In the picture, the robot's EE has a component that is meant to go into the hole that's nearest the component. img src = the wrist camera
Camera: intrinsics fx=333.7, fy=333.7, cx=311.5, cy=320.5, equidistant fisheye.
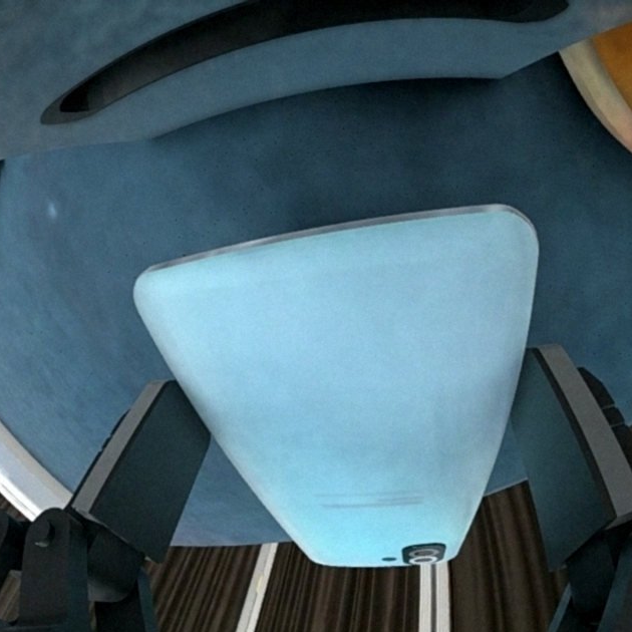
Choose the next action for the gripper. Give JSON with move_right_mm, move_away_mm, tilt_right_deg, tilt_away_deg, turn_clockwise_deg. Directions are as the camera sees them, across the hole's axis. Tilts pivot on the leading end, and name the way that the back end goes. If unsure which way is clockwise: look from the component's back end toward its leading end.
{"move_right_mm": -0.4, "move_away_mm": -0.3, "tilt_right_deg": -5, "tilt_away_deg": -5, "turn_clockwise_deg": -1}
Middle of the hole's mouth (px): (259, 23)
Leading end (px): (301, 231)
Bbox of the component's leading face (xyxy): [136, 198, 519, 275]
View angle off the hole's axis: 65°
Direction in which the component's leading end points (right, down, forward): [-0.24, -0.82, -0.52]
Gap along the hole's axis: 33 mm
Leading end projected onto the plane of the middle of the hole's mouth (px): (262, 23)
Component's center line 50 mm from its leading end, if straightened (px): (342, 455)
